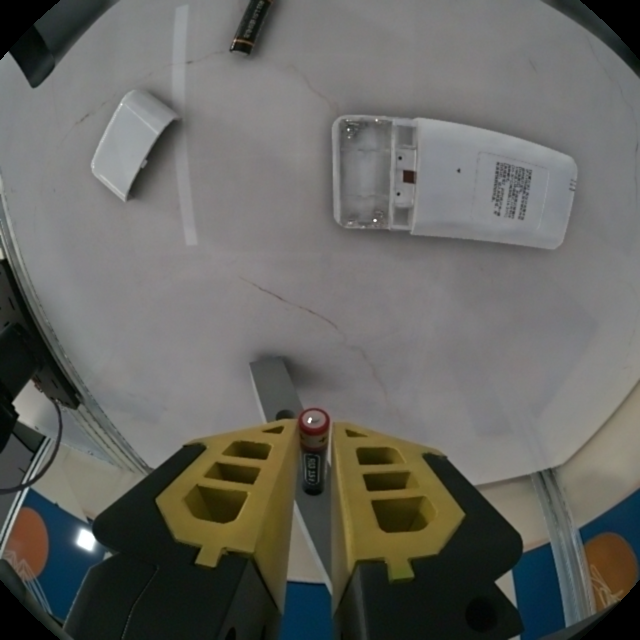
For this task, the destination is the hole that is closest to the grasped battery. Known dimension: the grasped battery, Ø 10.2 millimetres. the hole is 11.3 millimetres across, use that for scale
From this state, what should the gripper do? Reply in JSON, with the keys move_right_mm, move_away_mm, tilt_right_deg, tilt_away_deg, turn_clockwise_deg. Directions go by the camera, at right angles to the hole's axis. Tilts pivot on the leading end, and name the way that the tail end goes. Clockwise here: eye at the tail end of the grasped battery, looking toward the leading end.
{"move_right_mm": -0.1, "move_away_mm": 1.5, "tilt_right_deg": 1, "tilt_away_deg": -4, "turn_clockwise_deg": 0}
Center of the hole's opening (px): (313, 485)
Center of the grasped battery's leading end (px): (314, 479)
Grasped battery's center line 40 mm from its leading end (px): (314, 425)
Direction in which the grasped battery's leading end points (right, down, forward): [-0.02, 0.85, 0.52]
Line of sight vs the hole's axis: 21°
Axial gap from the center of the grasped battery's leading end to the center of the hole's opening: 10.8 mm
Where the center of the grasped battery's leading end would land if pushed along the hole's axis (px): (313, 488)
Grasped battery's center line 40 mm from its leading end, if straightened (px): (316, 432)
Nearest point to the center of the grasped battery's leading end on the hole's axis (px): (314, 476)
